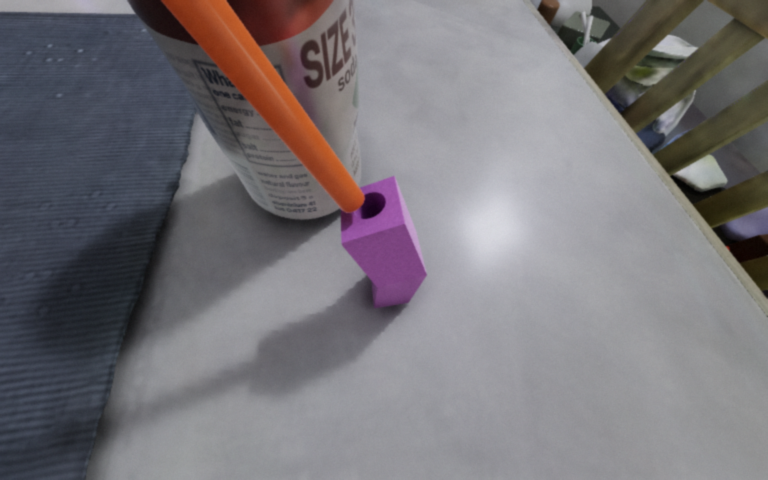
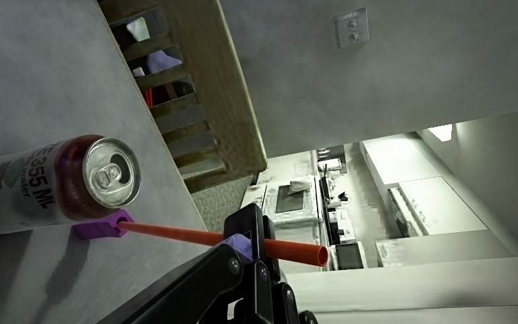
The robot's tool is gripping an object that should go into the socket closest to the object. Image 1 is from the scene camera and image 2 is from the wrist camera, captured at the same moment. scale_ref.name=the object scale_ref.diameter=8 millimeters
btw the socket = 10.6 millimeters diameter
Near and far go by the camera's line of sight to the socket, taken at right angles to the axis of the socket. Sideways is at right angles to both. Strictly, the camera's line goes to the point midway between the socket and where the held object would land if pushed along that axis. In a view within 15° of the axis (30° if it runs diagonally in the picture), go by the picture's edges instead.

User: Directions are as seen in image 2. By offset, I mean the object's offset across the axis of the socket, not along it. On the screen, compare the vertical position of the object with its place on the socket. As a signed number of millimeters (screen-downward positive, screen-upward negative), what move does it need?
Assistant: -3.1 mm

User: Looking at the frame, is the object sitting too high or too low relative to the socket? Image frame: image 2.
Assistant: Too low

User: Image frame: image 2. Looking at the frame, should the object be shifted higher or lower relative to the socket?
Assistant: Higher

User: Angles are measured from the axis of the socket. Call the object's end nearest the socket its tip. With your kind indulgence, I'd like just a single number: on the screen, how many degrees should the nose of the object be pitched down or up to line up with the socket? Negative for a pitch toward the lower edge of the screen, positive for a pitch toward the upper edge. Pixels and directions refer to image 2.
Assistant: -3°

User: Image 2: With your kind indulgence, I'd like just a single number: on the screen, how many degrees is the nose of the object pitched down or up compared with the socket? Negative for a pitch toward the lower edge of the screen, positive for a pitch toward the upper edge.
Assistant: +3°

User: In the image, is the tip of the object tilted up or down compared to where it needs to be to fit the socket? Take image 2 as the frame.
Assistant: up

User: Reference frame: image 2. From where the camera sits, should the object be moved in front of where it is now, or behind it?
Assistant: behind

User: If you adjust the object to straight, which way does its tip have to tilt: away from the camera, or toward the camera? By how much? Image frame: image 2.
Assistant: Toward the camera, 5 degrees

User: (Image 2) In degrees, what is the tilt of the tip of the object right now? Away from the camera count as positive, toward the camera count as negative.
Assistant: +5°
